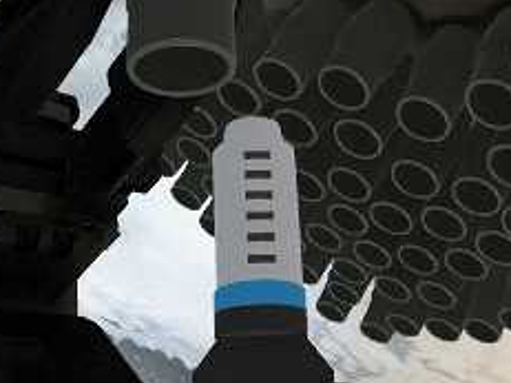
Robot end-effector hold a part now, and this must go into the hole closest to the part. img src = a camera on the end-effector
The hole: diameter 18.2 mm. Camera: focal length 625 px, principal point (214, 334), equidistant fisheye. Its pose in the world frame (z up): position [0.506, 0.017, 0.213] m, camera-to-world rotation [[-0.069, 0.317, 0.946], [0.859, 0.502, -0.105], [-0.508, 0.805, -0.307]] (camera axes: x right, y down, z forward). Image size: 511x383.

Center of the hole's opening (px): (181, 71)
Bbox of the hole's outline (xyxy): [133, 45, 229, 95]
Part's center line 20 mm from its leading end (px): (257, 233)
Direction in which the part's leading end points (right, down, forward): [-0.02, -0.99, 0.16]
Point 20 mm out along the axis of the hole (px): (182, 165)
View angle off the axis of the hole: 58 deg
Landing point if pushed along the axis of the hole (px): (248, 66)
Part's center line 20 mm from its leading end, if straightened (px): (258, 233)
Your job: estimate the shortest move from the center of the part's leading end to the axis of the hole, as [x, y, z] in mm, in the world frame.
[2.5, -10.9, 6.5]
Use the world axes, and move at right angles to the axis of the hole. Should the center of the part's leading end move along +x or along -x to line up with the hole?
+x
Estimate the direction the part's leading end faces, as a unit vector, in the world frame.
[-0.16, -0.53, -0.83]
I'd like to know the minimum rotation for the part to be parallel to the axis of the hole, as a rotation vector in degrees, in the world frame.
[0, 1, -1]
